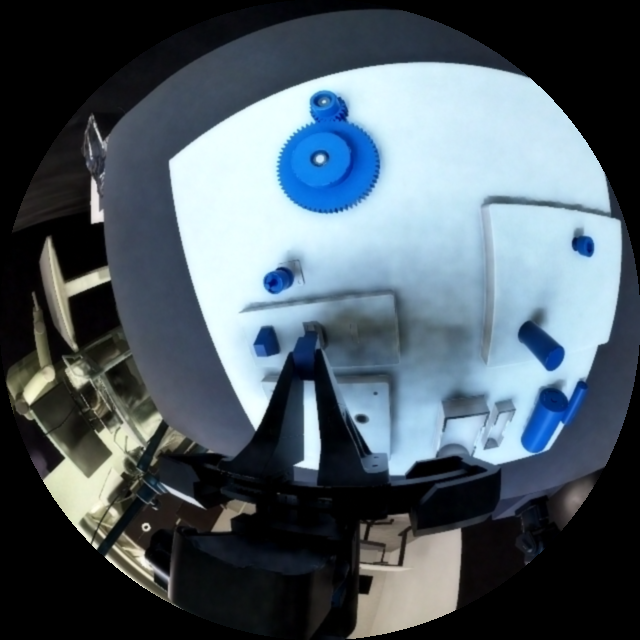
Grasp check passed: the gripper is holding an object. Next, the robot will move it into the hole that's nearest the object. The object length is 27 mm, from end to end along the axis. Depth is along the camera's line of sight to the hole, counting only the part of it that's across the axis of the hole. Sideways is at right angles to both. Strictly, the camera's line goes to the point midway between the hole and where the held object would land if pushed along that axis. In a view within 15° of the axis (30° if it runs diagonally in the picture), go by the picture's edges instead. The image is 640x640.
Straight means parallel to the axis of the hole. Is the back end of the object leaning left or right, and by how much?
Right, 10°
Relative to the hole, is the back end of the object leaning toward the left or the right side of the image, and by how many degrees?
Toward the right side, 10 degrees
